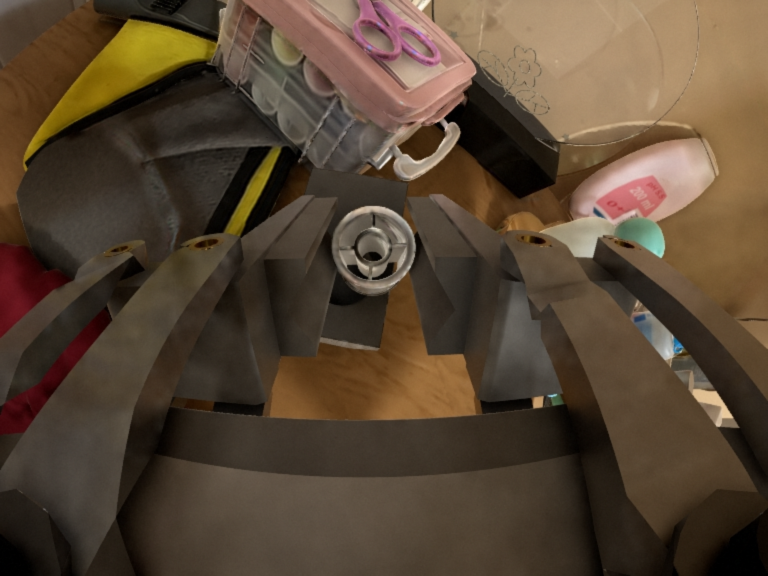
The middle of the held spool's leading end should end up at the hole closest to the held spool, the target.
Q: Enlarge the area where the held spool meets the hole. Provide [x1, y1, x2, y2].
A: [290, 150, 490, 350]
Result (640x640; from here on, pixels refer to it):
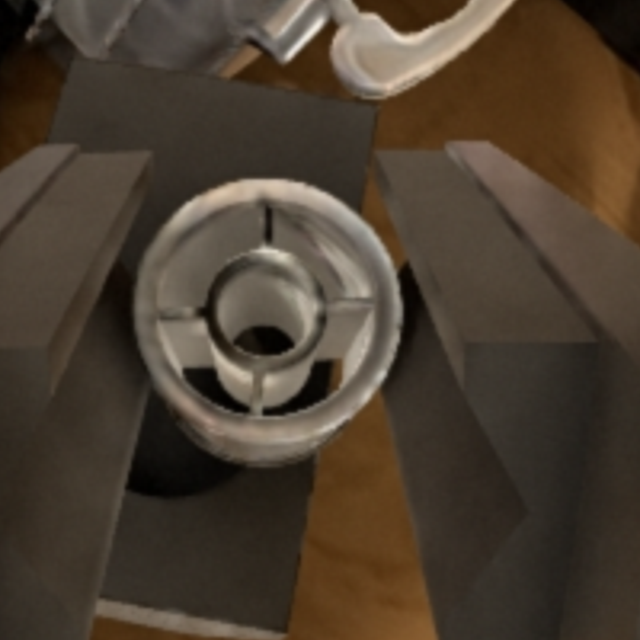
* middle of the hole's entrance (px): (169, 394)
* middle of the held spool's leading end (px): (262, 361)
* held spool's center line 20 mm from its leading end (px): (264, 333)
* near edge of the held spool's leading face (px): (272, 466)
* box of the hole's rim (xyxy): [65, 295, 274, 498]
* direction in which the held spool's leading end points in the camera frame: [-0.04, 0.07, 1.00]
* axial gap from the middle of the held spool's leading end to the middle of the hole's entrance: 0.47 cm
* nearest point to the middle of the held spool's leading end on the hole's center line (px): (167, 384)
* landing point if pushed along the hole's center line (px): (262, 372)
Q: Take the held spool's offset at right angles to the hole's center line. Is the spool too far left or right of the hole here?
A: right
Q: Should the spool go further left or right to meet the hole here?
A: left
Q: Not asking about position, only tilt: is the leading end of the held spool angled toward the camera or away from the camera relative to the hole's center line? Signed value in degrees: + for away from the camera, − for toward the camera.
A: 8
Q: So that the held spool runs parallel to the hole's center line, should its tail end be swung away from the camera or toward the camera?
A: away
